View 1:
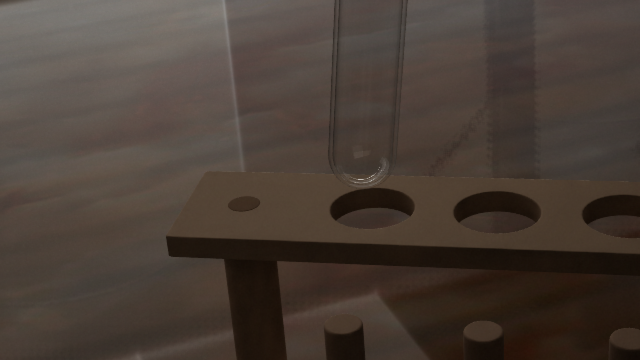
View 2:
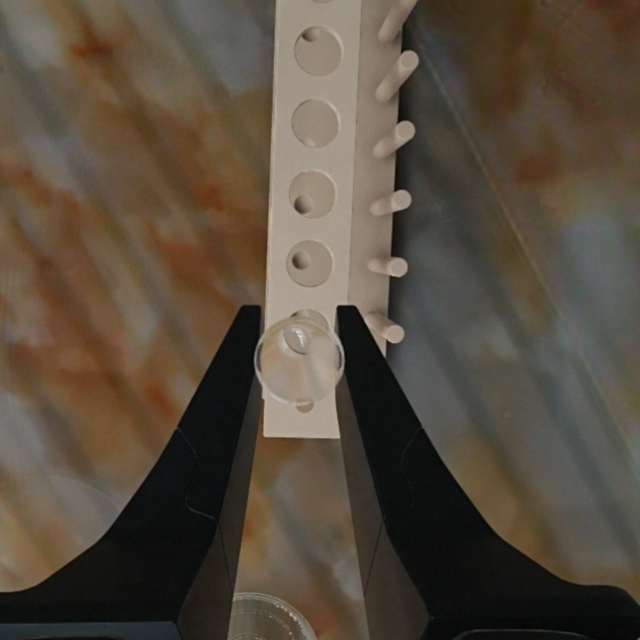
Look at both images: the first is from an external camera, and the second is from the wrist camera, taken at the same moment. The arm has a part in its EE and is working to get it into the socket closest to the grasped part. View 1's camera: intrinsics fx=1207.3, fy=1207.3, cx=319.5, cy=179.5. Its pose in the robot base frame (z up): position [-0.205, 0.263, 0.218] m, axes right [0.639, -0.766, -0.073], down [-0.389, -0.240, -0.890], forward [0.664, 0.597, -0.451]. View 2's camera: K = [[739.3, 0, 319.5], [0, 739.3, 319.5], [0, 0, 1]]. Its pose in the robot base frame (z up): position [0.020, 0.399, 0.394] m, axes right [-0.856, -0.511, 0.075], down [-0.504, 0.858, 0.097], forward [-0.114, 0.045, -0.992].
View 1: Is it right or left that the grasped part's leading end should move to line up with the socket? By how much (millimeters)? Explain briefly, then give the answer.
Leading end at (360, 185), socket at (372, 207)
Gap along the axis ≈ 2.8 mm
Pushed straight in, it lands at (361, 196)
Its miss has a component of 10.2 px left
Scale that way ≈ 4.26 px/mm
Offset = 10.2 / 4.26 = 2.4 mm
Answer: 2.4 mm right
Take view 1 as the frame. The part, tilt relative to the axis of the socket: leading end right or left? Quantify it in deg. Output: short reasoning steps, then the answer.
Leading end at (360, 185)
30 mm back along its center line: (367, 66)
If it were straight, that would be at (353, 67)
The difference has a component of 14.5 px right
At about 4.45 px/mm, that's 14.5 / 4.45 = 3.3 mm
Its tail end leans asin(3.3 / 30) = 6° that way, so its leading end points left
Answer: 6 degrees left
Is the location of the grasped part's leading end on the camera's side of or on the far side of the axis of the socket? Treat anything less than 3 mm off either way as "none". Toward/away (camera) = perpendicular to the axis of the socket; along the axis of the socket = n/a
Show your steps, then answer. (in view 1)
Leading end at (360, 185), socket at (372, 207)
Gap along the axis ≈ 2.8 mm
Pushed straight in, it lands at (361, 196)
Its miss has a component of 12.2 px away from the camera
Scale that way ≈ 2.0 px/mm
Offset = 12.2 / 2.0 = 6.1 mm
Answer: far side
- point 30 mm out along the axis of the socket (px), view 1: (365, 88)
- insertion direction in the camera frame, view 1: [0.07, 0.89, 0.45]
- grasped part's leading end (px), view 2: (294, 340)
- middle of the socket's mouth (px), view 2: (307, 331)
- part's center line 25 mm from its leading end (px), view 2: (294, 342)
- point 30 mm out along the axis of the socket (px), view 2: (312, 340)
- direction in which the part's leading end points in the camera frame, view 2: [-0.04, 0.01, 1.00]
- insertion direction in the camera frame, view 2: [-0.07, -0.10, 0.99]
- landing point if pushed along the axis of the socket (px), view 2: (294, 339)
